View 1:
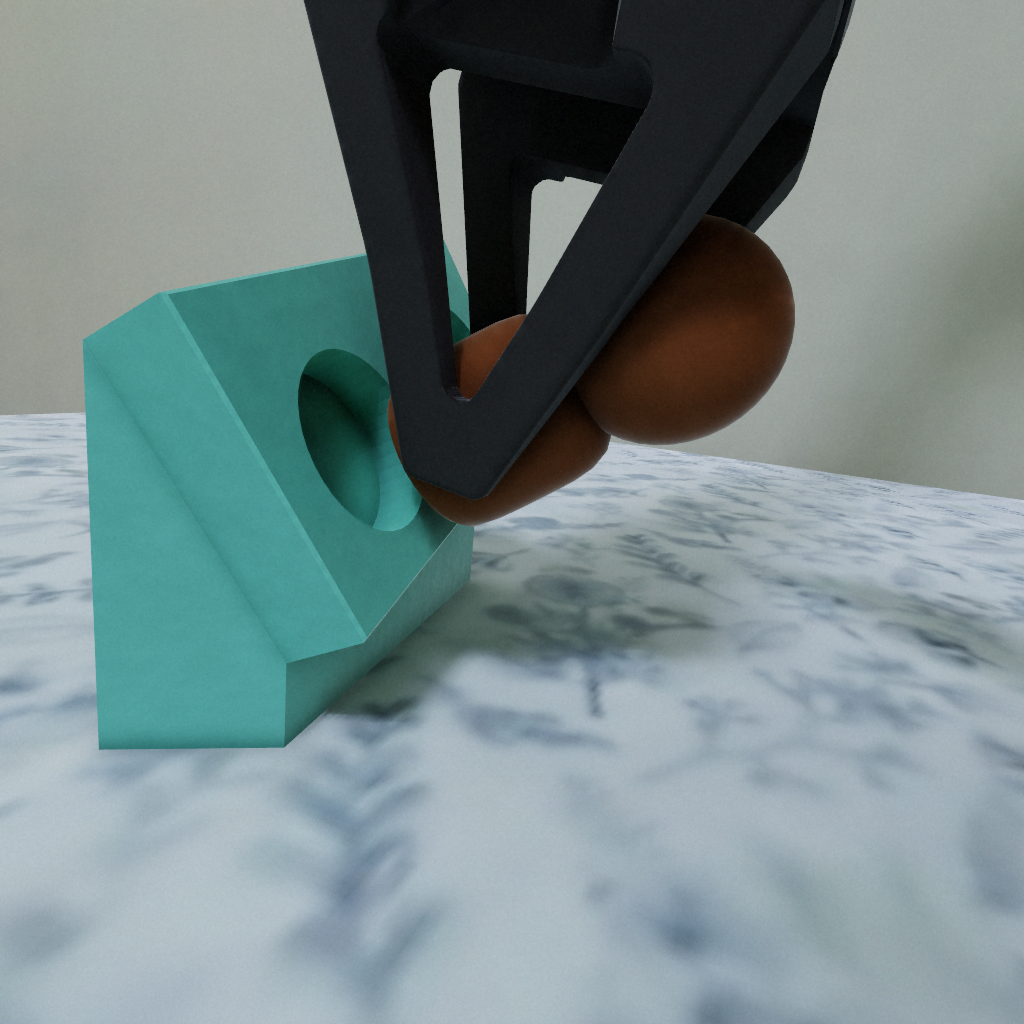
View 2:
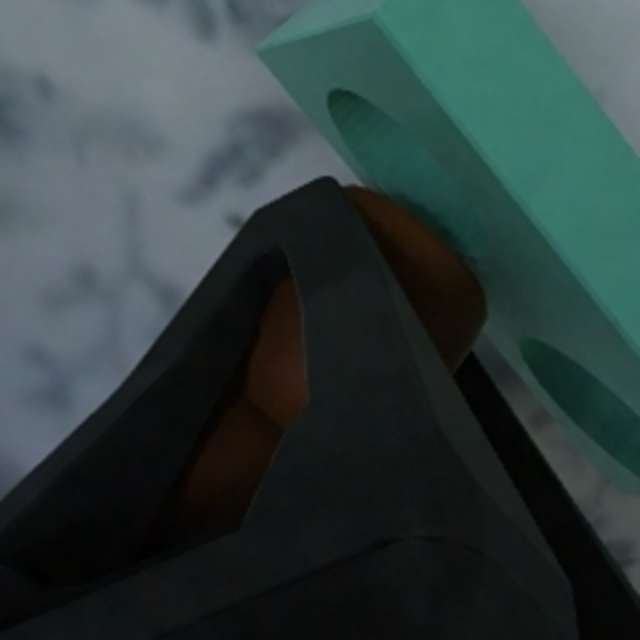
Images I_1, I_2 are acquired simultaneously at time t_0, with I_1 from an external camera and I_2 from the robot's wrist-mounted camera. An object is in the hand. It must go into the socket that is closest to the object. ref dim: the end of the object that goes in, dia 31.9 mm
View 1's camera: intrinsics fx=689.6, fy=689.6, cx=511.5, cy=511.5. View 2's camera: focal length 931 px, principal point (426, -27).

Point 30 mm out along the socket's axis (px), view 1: (520, 376)
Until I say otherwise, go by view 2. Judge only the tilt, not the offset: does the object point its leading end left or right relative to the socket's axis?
Left
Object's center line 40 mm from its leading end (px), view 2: (232, 478)
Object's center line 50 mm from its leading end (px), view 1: (683, 327)
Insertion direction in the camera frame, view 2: [0.68, -0.60, 0.41]
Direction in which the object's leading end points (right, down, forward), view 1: [-0.85, 0.38, 0.36]
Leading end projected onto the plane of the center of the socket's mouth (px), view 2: (429, 230)
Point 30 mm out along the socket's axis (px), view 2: (248, 330)
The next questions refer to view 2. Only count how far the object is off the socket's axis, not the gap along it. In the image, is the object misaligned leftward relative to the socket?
No
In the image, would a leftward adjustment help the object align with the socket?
Yes
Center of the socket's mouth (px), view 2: (404, 174)
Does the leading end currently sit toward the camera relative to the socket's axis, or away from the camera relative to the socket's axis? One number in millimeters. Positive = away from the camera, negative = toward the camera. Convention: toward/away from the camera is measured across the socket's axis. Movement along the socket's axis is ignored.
12.5
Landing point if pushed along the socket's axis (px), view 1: (418, 460)
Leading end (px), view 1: (435, 454)
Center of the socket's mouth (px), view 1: (367, 439)
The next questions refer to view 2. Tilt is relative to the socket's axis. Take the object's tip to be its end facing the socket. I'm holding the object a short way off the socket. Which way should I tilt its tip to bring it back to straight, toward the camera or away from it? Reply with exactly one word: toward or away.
toward
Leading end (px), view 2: (412, 247)
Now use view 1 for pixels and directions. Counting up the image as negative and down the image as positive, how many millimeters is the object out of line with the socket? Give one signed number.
+6.9 mm
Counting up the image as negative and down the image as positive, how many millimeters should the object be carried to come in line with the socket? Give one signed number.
-6.9 mm
